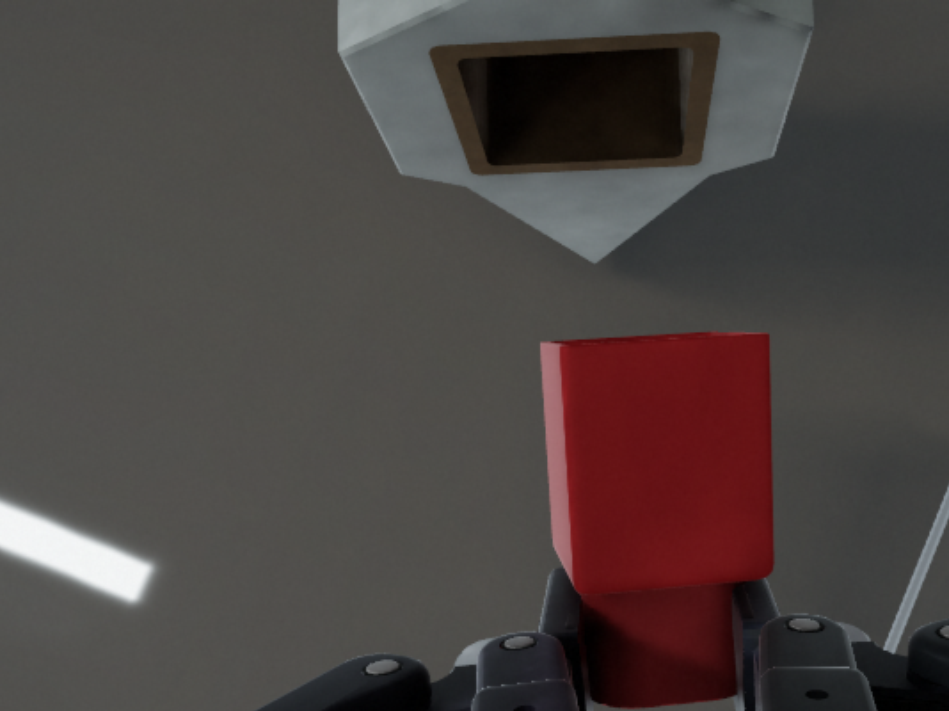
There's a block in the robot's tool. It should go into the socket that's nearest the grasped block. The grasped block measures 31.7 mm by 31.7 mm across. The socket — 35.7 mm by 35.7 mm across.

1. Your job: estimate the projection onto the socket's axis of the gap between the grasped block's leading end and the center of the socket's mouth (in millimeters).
39.1 mm
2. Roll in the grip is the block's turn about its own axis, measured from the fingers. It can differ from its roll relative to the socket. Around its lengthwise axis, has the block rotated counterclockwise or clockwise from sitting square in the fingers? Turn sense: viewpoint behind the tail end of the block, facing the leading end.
Clockwise
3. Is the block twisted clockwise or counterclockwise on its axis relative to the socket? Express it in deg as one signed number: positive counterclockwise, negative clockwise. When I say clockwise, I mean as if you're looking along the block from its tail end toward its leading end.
-9.9
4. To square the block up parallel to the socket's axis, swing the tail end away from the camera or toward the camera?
Toward
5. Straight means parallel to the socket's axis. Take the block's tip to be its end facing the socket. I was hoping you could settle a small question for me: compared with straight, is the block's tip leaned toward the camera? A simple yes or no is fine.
Yes
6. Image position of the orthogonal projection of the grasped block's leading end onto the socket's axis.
(585, 341)
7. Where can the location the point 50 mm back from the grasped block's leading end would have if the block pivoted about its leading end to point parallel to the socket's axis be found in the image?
(655, 649)
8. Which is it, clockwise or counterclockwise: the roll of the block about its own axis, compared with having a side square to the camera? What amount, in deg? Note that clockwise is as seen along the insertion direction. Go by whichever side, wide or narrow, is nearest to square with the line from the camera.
Clockwise, 11.4 degrees
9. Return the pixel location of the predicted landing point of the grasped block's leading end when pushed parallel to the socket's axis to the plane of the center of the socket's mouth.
(638, 108)
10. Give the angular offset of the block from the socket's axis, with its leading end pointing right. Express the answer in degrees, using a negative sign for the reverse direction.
-1.2
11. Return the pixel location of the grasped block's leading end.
(645, 337)
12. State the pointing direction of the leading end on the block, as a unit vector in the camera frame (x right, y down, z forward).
[-0.06, -0.98, -0.19]
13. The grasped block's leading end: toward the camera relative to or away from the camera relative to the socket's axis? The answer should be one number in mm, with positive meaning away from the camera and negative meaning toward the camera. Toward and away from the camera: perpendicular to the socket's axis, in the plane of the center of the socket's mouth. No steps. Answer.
-0.8
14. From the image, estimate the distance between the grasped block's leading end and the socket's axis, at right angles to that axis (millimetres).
9.8 mm
